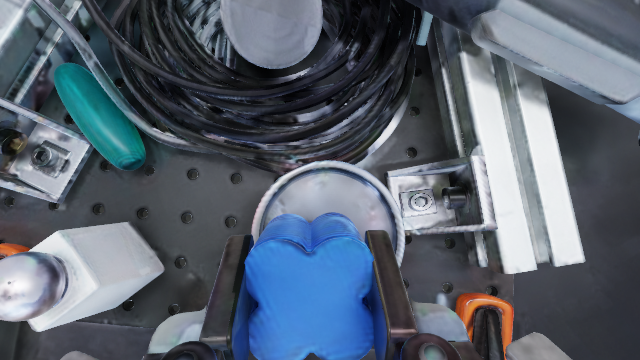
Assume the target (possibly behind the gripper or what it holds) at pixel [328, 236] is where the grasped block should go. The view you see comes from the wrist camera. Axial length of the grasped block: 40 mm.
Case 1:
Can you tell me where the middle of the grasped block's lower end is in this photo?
[311, 259]

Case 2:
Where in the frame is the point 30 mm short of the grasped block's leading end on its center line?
[310, 288]

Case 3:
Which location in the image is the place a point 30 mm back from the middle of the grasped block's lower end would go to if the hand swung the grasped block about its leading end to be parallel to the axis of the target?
[311, 271]

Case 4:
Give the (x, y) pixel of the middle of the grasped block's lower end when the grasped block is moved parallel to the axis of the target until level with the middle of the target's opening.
[311, 256]

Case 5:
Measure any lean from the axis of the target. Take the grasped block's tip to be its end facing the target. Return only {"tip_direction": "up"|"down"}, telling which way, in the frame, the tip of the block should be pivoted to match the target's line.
{"tip_direction": "down"}

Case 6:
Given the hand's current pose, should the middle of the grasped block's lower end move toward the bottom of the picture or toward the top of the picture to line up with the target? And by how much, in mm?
Up, 8.3 mm

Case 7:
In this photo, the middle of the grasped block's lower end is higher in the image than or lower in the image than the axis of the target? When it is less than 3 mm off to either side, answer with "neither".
Lower

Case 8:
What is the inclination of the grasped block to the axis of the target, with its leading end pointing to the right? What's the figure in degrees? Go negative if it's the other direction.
0

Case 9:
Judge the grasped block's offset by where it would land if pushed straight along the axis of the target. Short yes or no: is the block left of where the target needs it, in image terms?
Yes
